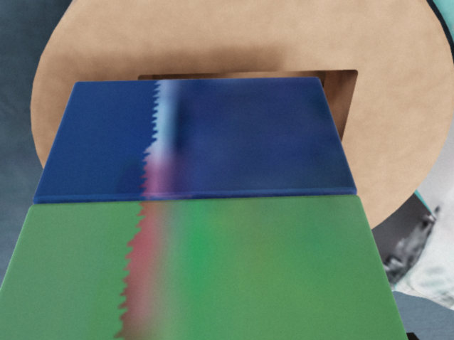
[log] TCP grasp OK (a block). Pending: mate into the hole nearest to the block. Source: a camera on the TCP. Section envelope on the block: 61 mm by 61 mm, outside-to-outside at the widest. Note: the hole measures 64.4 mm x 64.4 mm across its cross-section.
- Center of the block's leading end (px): (202, 162)
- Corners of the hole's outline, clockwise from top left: (136, 75), (359, 69), (323, 216), (161, 222)
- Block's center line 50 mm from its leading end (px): (203, 326)

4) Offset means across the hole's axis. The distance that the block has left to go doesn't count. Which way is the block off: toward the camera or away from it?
Toward the camera, 10 mm.
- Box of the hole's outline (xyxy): [136, 69, 359, 222]

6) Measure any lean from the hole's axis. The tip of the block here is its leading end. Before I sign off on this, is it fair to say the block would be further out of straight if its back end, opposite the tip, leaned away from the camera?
Yes

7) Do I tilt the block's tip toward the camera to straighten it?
No.
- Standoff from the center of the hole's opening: 12 mm

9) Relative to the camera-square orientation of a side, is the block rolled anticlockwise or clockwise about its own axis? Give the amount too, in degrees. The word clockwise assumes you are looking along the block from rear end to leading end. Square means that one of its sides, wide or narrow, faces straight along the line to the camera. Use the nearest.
Anticlockwise, 2°

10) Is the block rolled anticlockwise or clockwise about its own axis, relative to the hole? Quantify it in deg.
0°
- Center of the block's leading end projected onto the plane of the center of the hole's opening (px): (202, 137)

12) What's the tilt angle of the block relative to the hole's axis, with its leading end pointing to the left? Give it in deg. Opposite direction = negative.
-1

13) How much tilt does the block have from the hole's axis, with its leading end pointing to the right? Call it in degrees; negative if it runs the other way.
1
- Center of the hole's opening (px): (245, 157)
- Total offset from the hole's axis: 17 mm
